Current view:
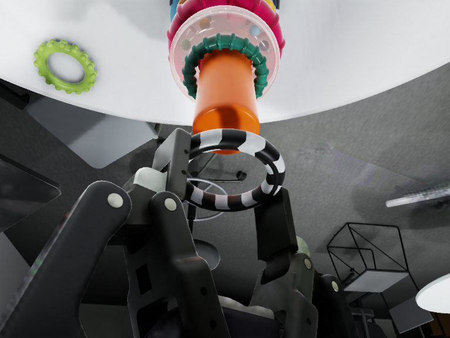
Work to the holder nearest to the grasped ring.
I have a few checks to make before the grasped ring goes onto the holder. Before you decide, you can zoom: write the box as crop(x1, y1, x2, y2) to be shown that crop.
crop(150, 70, 310, 230)
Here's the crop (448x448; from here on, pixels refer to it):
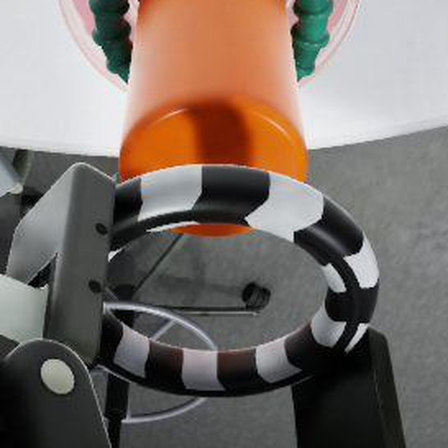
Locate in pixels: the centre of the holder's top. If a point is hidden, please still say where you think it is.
(213, 178)
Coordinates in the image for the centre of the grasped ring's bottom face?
(212, 272)
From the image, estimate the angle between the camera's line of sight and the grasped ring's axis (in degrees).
49.1 degrees
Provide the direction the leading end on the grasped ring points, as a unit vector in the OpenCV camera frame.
[0.01, -0.76, 0.65]
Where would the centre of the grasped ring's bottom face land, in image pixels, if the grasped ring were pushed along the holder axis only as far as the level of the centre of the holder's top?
(212, 171)
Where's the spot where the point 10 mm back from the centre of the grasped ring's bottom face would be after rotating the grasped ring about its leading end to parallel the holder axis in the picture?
(213, 314)
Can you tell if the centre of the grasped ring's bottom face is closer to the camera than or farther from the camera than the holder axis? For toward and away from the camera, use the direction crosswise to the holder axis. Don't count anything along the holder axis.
closer
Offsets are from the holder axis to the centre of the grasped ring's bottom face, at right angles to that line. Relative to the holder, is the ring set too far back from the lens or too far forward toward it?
Too far forward toward the lens, 2.2 mm.
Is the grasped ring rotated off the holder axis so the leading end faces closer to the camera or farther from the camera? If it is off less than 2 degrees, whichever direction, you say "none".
none
